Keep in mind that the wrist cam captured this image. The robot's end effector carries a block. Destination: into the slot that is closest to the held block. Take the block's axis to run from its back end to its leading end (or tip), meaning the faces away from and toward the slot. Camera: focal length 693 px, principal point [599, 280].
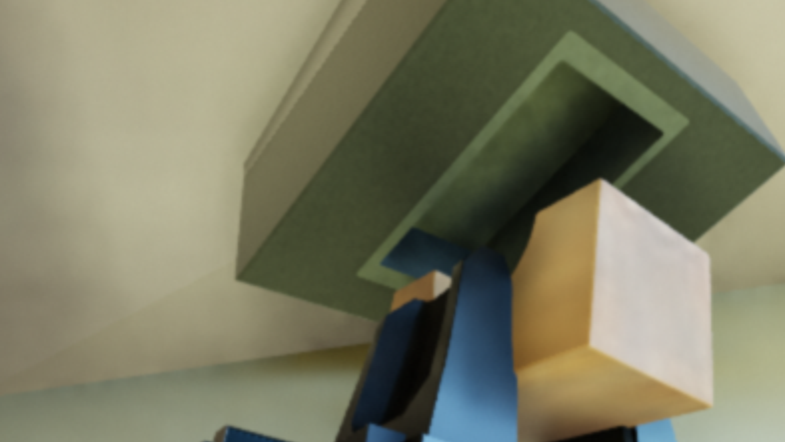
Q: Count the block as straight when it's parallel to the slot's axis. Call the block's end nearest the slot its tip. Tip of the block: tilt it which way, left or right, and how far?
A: 19.5° to the left

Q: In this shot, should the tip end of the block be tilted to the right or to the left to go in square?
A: It should be tilted to the left.

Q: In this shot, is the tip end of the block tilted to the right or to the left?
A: It's tilted to the right.

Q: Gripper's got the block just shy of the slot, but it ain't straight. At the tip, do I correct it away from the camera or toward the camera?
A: Away

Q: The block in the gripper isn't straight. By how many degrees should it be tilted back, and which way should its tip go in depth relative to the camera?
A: 8.1°, tip away from the camera
